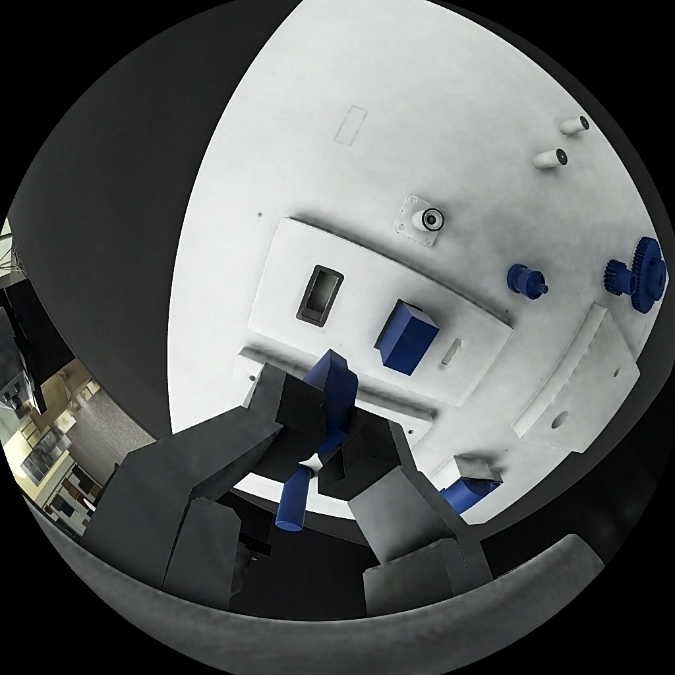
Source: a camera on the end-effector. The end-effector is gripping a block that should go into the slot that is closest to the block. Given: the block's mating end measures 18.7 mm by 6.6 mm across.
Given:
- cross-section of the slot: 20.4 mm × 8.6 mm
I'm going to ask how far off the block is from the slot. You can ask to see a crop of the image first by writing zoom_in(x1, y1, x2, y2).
zoom_in(230, 220, 450, 440)
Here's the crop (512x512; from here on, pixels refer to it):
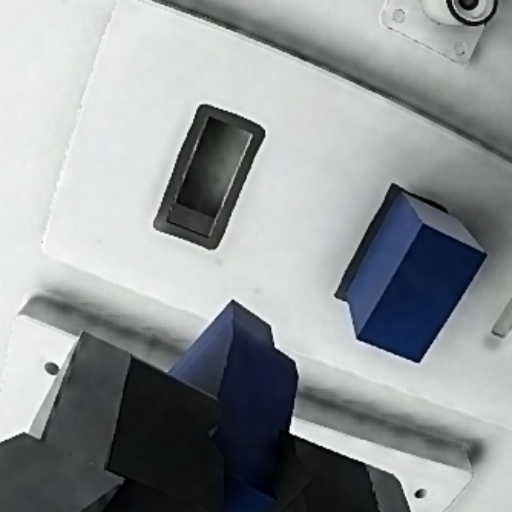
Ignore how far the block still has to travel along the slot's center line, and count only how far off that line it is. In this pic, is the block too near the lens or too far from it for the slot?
Too far
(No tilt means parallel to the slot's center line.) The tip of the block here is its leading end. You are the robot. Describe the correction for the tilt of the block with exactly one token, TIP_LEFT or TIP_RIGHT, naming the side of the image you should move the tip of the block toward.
TIP_RIGHT
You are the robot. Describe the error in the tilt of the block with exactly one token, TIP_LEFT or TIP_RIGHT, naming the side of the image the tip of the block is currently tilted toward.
TIP_LEFT
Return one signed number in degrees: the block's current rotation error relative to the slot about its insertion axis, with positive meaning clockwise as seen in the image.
16.9
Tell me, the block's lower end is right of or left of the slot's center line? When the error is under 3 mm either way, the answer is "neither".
Right
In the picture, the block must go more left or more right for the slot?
More left
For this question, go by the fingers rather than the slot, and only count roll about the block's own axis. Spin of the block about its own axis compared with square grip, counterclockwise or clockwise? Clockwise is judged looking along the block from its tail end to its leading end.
Clockwise
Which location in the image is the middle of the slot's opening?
x=207, y=178
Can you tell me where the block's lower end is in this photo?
x=208, y=360
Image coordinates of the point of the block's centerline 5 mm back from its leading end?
x=208, y=381
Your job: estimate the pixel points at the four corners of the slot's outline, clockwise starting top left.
x=206, y=114, x=254, y=134, x=209, y=239, x=164, y=221
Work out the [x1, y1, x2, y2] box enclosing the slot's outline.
[164, 114, 254, 239]
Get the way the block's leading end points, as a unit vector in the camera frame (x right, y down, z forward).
[-0.06, -0.41, 0.91]
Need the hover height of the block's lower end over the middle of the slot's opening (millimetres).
28.9 mm
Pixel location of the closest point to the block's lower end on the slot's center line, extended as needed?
x=181, y=242
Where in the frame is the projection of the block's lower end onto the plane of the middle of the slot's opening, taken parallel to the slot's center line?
x=226, y=271
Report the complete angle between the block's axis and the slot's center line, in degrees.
6.1 deg
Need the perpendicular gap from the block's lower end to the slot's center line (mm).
17.5 mm
